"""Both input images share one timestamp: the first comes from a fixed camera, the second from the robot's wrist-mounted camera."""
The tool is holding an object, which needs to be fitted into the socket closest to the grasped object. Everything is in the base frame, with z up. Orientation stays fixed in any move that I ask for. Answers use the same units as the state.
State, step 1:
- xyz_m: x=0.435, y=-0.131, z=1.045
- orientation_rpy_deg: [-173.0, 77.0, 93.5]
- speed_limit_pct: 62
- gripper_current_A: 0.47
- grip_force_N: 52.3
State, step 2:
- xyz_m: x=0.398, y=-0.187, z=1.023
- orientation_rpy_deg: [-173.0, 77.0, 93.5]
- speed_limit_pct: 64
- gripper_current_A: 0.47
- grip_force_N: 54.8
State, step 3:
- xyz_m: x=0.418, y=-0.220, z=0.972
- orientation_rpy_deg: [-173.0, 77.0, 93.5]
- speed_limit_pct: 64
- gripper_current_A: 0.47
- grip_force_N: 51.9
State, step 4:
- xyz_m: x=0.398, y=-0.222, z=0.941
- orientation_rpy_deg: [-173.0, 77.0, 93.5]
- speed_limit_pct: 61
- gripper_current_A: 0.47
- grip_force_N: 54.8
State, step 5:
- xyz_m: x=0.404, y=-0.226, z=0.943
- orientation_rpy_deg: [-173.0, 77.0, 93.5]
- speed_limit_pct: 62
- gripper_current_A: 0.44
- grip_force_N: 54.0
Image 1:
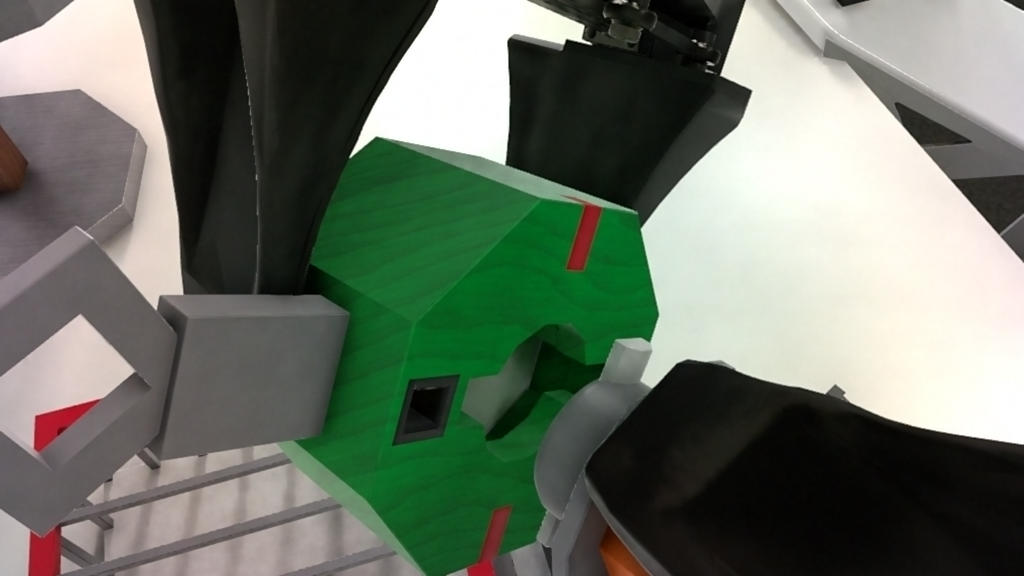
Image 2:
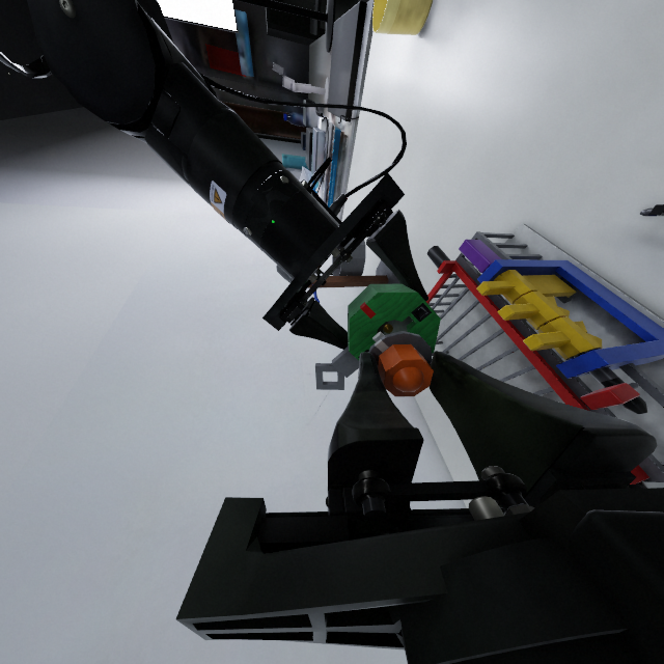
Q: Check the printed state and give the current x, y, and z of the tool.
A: x=0.404, y=-0.226, z=0.943
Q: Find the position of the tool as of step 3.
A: x=0.418, y=-0.220, z=0.972
